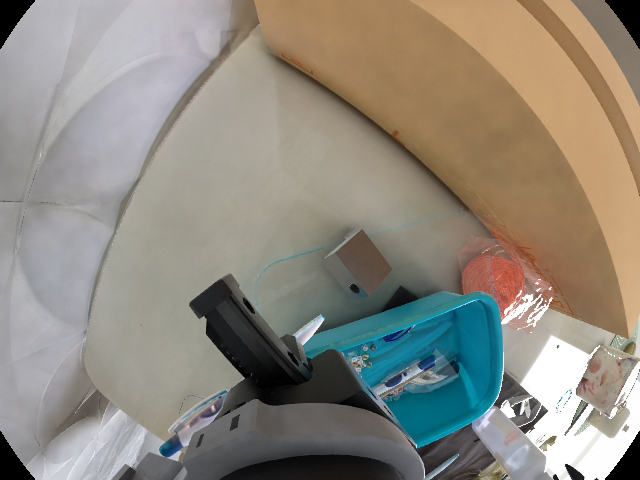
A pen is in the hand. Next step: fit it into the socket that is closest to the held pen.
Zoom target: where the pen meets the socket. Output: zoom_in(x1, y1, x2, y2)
zoom_in(250, 260, 360, 370)
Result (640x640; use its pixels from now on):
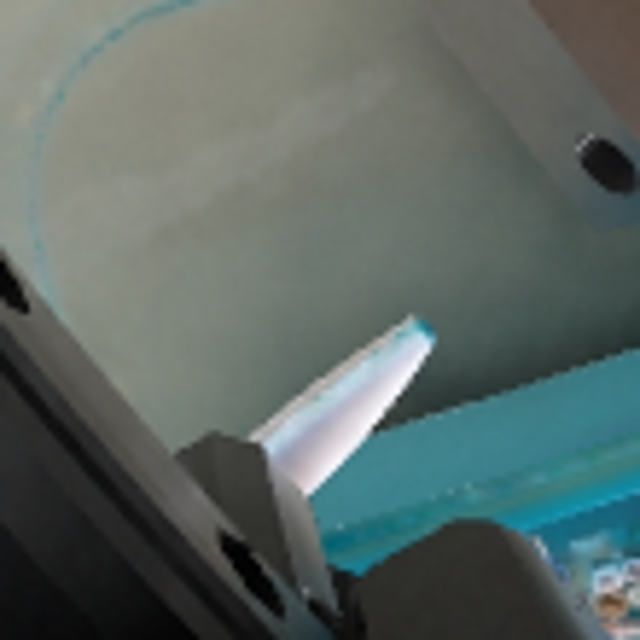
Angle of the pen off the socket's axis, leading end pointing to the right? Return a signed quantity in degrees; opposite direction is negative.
0
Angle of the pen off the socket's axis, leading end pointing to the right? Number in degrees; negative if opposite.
0
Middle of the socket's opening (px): (606, 164)
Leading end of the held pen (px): (426, 326)
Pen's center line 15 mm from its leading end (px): (333, 414)
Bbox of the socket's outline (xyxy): [575, 133, 638, 195]
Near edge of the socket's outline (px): (621, 150)
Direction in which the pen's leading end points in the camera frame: [0.68, -0.54, 0.50]
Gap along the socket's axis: 33.5 mm
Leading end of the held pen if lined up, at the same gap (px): (429, 343)
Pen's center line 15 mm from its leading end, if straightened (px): (334, 414)
